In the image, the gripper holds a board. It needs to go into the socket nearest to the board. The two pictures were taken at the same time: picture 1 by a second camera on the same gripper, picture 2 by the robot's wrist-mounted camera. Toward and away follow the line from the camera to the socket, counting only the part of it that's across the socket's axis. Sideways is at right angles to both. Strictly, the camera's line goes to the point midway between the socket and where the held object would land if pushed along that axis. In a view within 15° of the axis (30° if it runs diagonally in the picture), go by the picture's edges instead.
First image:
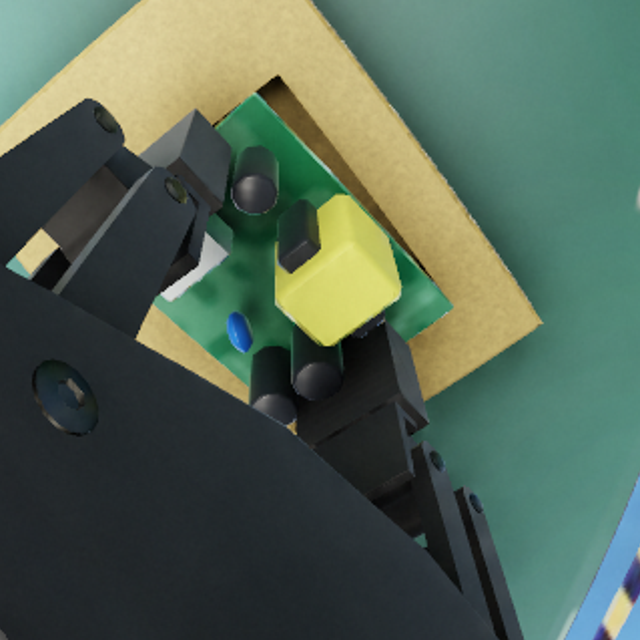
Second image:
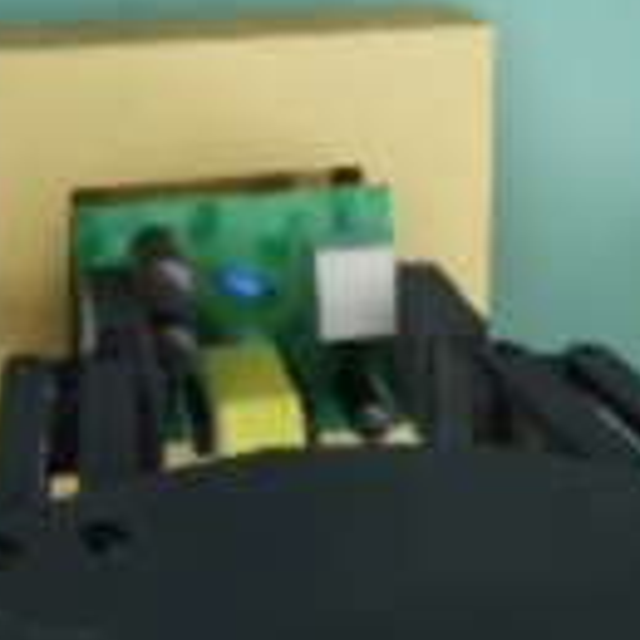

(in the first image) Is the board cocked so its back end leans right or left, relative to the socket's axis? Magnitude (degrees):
Right, 8°

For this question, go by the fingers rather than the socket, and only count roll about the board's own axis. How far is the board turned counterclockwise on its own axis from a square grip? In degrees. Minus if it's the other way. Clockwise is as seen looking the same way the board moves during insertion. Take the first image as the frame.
3

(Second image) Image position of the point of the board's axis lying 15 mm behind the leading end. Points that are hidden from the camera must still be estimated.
(259, 362)

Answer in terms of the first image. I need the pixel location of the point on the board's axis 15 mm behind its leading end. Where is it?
(273, 328)

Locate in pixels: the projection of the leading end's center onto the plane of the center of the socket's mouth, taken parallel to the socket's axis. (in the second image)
(217, 290)

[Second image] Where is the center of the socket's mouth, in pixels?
(218, 293)

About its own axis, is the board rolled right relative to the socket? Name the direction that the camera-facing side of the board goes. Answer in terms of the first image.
No

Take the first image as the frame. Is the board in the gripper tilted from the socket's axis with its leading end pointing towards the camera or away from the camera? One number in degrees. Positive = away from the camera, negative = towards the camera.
-9

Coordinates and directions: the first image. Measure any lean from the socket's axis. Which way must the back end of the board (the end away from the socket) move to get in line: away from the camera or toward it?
Toward it

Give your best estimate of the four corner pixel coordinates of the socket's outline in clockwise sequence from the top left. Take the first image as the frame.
(110, 206), (278, 73), (452, 305), (282, 415)

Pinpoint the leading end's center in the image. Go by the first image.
(274, 274)

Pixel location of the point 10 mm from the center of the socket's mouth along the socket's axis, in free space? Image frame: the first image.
(275, 277)

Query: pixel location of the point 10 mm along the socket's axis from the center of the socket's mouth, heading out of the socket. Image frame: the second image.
(245, 325)

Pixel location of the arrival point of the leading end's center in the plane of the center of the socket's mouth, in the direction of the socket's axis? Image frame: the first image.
(279, 259)

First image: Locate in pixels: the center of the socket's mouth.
(280, 257)

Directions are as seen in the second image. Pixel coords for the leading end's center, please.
(237, 313)

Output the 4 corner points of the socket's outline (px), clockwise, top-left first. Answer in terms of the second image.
(70, 189), (363, 165), (358, 392), (67, 427)
